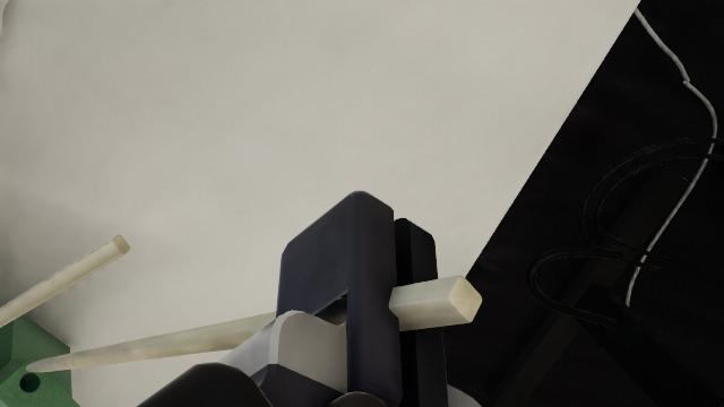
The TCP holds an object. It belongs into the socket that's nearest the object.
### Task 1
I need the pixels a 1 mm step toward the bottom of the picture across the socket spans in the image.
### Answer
2.8
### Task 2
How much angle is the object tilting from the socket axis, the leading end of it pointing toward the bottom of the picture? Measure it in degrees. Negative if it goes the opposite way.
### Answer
-0.2
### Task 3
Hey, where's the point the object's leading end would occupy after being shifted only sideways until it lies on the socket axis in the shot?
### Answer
(30, 382)
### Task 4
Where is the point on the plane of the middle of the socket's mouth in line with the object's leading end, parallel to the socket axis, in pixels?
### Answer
(28, 368)
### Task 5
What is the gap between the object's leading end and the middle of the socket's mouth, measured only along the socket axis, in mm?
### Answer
0.2
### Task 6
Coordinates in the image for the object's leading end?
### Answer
(28, 368)
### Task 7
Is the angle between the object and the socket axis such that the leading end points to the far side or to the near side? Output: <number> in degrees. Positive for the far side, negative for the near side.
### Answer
1.4
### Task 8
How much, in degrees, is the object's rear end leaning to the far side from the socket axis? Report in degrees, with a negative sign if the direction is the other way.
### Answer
-1.4
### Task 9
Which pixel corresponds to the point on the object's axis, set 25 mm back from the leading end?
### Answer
(48, 364)
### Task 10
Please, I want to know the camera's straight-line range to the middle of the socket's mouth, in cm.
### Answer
29.9 cm
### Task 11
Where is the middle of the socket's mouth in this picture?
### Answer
(30, 382)
